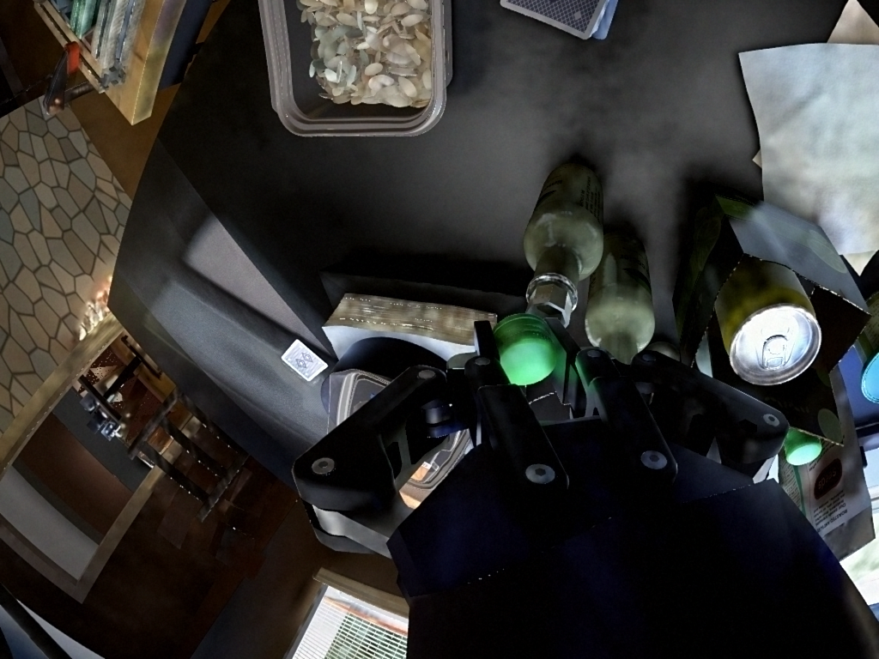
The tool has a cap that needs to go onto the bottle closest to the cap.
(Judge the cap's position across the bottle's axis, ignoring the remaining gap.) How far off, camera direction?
3.4 mm too close to the camera.
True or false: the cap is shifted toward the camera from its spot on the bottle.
True
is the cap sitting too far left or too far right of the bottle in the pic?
too far left
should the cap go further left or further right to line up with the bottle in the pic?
further right
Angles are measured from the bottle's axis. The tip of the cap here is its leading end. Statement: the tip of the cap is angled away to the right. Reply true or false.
false
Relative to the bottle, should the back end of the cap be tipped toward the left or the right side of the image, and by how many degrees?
Toward the left side, 21 degrees
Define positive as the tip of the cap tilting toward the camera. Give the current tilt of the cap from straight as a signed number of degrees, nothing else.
-6
